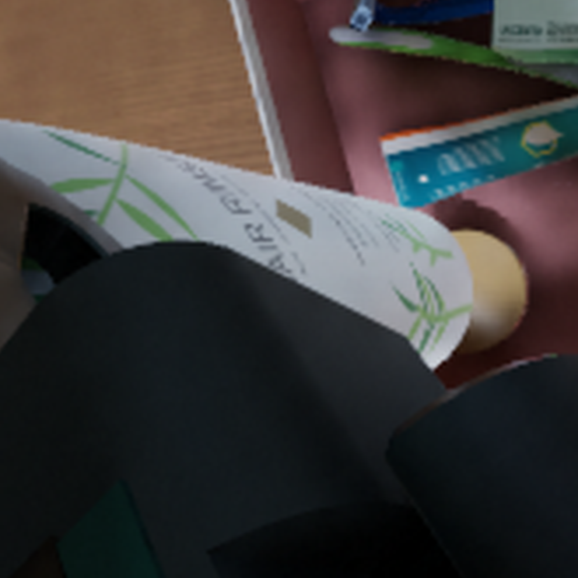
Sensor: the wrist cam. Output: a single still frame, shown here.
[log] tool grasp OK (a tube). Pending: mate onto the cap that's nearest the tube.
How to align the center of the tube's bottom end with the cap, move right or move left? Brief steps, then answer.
Leading end at (391, 293), cap at (464, 291)
Gap along the axis ≈ 94.8 mm
Pushed straight on, it lands at (449, 293)
Its miss has a component of 15.2 px left
Scale that way ≈ 2.54 px/mm
Offset = 15.2 / 2.54 = 6.0 mm
Answer: Right
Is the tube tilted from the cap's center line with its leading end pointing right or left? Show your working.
Leading end at (391, 293)
50 mm back along its center line: (323, 291)
If it were straight, that would be at (339, 293)
The difference has a component of 15.5 px left
At about 4.14 px/mm, that's 15.5 / 4.14 = 3.7 mm
Its back end leans asin(3.7 / 50) = 4° that way, so its leading end points right
Answer: Right
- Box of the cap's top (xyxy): [405, 229, 525, 352]
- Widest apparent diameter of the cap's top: 124 px
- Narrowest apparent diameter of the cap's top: 119 px
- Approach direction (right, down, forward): [0.40, 0.12, 0.91]
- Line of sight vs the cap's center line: 9°
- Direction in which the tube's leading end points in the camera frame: [0.47, 0.12, 0.88]
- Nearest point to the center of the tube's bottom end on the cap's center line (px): (411, 290)
